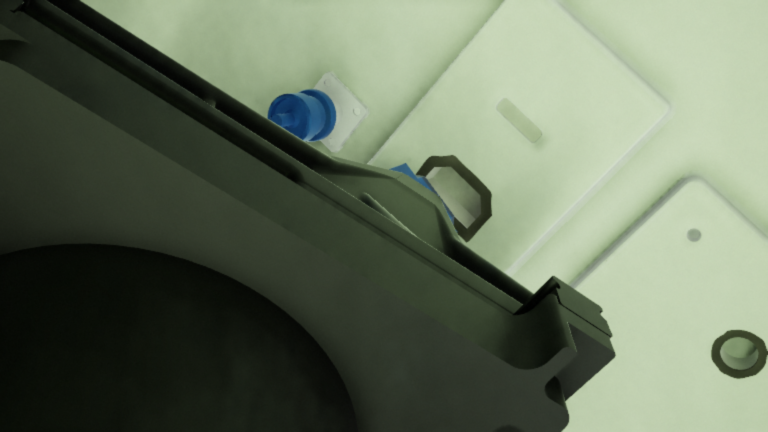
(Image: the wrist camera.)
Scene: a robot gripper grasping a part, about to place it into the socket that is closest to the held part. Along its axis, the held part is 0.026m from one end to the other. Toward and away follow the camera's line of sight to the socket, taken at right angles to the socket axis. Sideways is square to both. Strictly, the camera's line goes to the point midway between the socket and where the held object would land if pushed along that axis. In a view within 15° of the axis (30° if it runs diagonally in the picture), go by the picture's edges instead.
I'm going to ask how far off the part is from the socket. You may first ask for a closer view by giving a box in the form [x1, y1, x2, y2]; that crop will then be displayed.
[350, 110, 510, 270]
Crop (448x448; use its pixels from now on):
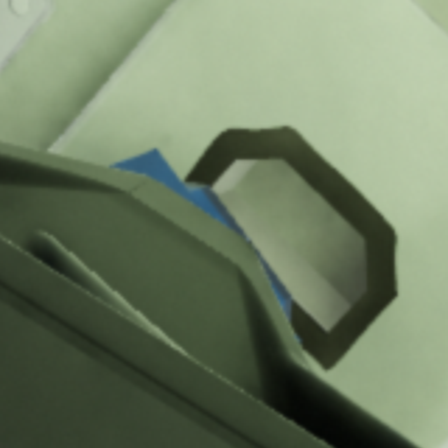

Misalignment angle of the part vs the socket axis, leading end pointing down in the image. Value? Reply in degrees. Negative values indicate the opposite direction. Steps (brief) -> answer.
Leading end at (218, 266)
10 mm back along its center line: (180, 285)
If it were straight, that would be at (180, 285)
The difference has a component of 0.8 px up in the image
At about 11.27 px/mm, that's 0.8 / 11.27 = 0.1 mm
Its rear end leans asin(0.1 / 10) = 1° that way, so its leading end points down in the image
Final answer: 1

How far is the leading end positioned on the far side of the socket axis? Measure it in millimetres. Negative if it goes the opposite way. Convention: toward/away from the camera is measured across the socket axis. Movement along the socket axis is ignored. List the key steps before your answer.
Leading end at (218, 266), socket at (291, 234)
Gap along the axis ≈ 15.9 mm
Pushed straight in, it lands at (273, 238)
Its miss has a component of 17.5 px farther from the camera
Scale that way ≈ 9.53 px/mm
Offset = 17.5 / 9.53 = 1.8 mm
Final answer: 1.8

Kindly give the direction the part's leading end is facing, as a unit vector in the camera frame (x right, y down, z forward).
[0.39, -0.18, 0.90]

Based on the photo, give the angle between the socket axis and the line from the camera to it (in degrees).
20°

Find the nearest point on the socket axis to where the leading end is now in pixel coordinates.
(237, 262)

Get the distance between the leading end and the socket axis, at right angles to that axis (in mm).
1.9 mm
